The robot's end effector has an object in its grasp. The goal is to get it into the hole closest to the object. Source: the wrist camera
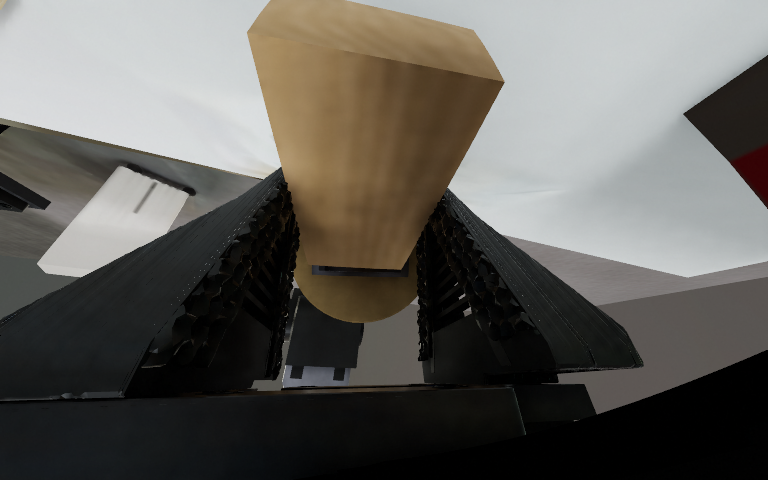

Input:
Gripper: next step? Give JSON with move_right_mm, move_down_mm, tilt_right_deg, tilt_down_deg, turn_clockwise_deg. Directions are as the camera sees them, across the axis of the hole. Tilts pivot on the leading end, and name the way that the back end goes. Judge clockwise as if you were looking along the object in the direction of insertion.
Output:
{"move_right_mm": -0.2, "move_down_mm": 0.1, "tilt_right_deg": -13, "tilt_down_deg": 24, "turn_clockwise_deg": 1}
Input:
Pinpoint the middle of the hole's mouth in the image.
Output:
(360, 246)
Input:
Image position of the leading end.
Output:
(357, 244)
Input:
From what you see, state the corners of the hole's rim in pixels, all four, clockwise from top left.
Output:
(321, 221), (402, 222), (401, 273), (318, 270)
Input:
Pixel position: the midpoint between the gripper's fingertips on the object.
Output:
(365, 178)
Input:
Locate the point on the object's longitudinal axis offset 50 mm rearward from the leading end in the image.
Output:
(365, 182)
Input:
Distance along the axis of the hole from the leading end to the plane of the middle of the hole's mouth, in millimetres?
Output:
Hard to tell when looking along the axis: about 3 to 18 mm. A side view would help.
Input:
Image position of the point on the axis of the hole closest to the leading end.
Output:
(356, 244)
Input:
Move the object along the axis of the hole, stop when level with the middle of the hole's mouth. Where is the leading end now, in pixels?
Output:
(360, 246)
